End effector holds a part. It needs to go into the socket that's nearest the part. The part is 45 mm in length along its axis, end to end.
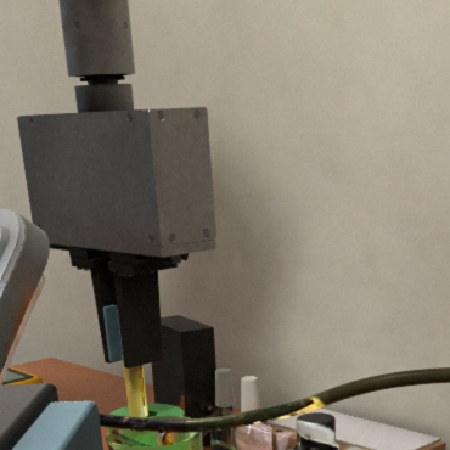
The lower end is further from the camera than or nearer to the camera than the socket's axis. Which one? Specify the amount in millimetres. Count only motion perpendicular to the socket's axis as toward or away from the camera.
Unclear from this view: probably between 11.0 mm nearer and 3.0 mm further. A closer look or another angle would help.

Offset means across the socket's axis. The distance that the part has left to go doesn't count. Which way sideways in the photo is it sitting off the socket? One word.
left
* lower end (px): (138, 415)
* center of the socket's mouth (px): (145, 414)
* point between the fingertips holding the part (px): (134, 359)
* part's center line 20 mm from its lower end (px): (135, 388)
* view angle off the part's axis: 74°
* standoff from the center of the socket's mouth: 1.3 mm
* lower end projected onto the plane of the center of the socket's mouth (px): (138, 417)
